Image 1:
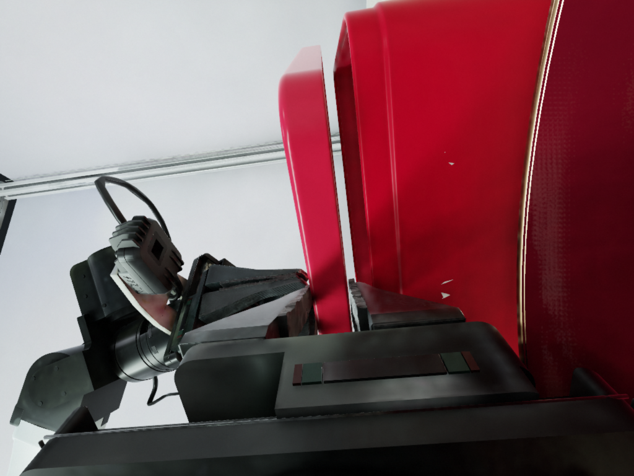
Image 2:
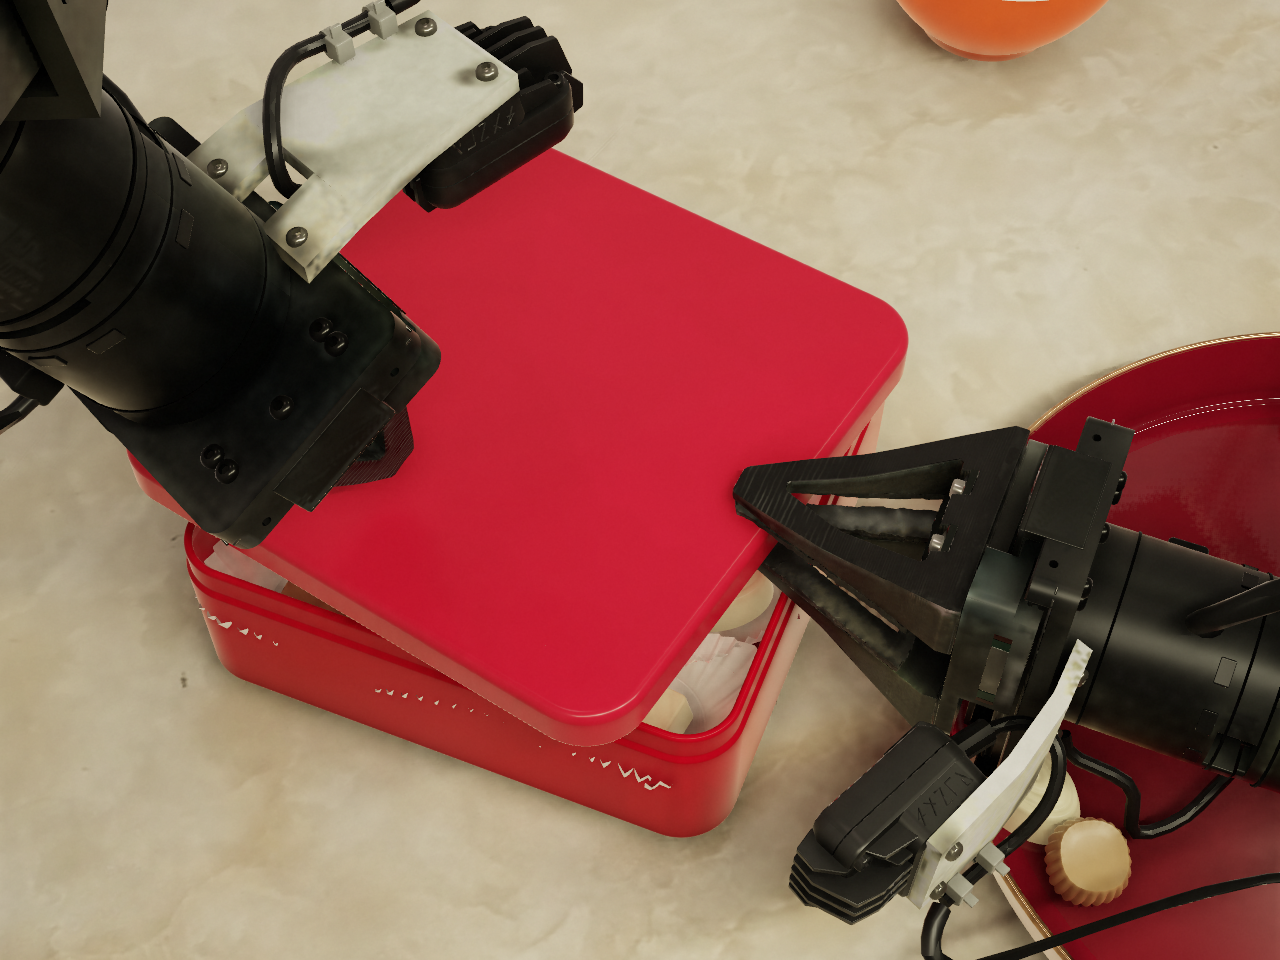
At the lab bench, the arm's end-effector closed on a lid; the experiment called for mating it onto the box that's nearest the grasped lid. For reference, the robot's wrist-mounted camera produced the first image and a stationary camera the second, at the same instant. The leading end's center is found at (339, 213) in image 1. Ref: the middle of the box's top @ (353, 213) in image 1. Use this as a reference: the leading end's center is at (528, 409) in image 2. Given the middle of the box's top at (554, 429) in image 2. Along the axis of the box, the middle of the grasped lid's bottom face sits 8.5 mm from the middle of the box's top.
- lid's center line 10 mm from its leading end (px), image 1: (324, 215)
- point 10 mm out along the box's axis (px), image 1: (337, 215)
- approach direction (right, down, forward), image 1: [0.99, -0.12, -0.06]
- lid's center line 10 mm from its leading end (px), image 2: (526, 389)
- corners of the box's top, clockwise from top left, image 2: (423, 174), (905, 315), (722, 758), (160, 558)
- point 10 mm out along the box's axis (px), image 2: (553, 410)
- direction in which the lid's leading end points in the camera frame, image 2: [0.00, 0.61, 0.79]
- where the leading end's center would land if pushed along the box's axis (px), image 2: (529, 426)
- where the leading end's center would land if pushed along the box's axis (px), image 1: (352, 212)

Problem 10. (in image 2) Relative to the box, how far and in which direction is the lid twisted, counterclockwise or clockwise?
It's twisted 12° clockwise.

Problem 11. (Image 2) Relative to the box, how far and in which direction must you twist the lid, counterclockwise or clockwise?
Twist it 12° counterclockwise.

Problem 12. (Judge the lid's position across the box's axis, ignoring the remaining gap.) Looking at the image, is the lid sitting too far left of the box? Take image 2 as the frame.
Yes

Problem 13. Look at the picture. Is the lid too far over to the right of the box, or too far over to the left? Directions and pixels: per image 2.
left

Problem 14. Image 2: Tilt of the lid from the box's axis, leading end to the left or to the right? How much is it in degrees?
1° right

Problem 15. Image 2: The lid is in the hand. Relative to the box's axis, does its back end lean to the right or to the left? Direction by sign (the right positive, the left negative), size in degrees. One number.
-1

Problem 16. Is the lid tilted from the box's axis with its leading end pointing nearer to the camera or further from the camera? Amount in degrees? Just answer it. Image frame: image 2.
1° nearer

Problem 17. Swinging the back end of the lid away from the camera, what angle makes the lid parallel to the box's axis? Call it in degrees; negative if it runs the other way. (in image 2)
-1

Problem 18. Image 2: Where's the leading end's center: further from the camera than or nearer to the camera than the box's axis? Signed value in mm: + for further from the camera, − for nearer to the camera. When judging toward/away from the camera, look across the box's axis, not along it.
2

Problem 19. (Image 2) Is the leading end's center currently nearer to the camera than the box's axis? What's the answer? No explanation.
no

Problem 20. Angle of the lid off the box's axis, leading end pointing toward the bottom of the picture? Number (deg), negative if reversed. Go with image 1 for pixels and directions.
1

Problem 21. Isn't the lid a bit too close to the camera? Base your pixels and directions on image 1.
No

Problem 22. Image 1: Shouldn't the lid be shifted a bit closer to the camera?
Yes
